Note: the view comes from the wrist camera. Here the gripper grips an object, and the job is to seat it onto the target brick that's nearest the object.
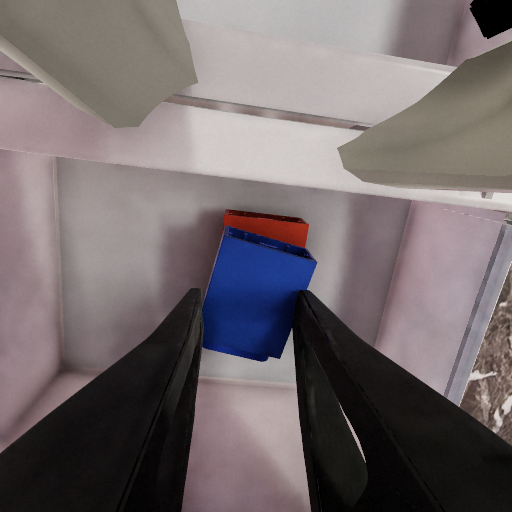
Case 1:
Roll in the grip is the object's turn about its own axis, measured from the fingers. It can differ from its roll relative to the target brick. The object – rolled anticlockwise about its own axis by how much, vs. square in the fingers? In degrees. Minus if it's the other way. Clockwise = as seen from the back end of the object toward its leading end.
-15.1
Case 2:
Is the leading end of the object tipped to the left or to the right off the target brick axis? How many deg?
Left, 0.5°
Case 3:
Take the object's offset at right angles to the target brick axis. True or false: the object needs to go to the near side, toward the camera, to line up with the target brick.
True
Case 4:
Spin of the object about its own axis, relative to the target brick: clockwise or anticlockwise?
Clockwise
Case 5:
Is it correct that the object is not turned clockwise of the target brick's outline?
No
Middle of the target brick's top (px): (260, 269)
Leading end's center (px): (251, 283)
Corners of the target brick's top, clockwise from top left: (223, 213), (310, 224), (293, 318), (213, 311)
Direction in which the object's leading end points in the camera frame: [-0.06, -0.30, 0.95]
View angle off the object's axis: 22.7°
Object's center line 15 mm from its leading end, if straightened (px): (253, 299)
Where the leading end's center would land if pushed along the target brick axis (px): (251, 282)
